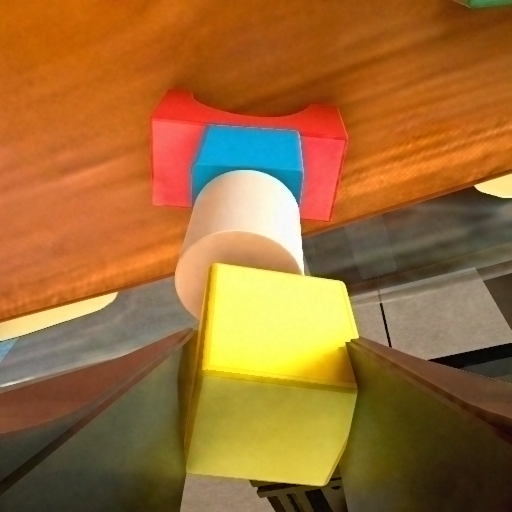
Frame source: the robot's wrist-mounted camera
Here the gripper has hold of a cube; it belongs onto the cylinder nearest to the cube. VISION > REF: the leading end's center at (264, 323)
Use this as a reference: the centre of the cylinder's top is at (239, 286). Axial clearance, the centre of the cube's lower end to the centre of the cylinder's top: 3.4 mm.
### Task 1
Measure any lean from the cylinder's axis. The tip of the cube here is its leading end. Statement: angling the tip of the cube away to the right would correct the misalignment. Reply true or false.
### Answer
true

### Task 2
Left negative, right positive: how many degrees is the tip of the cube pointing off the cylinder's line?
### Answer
-2°

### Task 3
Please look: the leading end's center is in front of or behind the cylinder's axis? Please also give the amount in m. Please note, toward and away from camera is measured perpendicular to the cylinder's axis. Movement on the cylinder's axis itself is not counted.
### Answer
0.0072 m behind

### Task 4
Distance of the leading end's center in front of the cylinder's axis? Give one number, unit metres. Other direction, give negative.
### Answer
-0.0072

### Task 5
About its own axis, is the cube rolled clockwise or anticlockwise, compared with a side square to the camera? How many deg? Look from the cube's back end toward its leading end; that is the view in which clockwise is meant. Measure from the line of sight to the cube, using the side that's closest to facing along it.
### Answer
12 degrees clockwise

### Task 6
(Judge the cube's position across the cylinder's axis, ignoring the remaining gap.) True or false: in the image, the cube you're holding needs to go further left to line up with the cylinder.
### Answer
True

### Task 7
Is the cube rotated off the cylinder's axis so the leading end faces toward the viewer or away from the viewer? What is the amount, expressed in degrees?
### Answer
2 degrees toward

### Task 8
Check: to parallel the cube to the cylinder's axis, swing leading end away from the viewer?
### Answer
yes

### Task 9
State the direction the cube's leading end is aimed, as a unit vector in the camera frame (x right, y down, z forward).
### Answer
[0.00, -0.59, 0.80]

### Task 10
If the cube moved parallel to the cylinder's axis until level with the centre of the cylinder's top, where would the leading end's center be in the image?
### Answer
(265, 313)

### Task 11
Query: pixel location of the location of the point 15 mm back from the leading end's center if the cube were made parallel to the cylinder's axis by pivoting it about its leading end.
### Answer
(263, 375)
